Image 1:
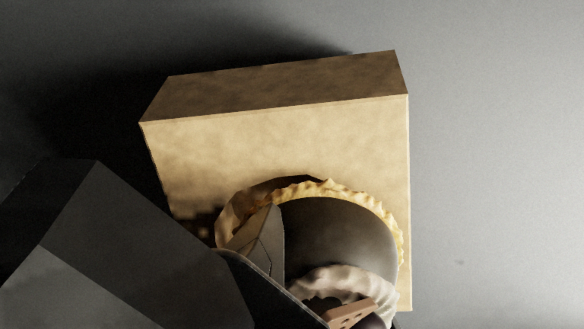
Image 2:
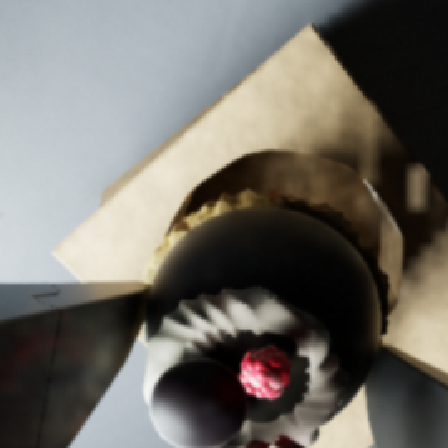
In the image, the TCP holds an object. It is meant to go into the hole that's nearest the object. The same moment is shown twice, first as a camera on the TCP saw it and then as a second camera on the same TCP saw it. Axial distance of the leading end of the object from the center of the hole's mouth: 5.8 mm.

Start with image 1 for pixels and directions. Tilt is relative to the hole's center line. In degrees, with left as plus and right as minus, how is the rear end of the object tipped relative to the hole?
-2.1°
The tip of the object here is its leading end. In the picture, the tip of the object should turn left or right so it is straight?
right
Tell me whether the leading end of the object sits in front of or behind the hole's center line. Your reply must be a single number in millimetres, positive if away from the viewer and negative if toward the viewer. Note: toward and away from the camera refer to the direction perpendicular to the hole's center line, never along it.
-4.4
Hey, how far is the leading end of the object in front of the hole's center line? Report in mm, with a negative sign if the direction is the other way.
4.4
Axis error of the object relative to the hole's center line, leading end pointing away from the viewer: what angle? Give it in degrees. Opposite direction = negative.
1.3
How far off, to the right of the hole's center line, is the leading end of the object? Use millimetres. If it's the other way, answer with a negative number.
8.4
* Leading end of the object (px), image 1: [317, 246]
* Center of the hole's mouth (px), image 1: [296, 242]
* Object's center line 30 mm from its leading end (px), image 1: [319, 308]
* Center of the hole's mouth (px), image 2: [285, 271]
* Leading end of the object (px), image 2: [266, 307]
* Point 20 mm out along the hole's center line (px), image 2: [285, 299]
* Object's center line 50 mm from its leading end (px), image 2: [253, 432]
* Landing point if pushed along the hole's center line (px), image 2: [267, 298]
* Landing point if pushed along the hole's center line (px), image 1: [317, 235]
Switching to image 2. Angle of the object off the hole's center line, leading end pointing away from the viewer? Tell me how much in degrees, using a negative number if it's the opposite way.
-2.2
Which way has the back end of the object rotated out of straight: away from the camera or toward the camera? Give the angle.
Away from the camera, 2.2°
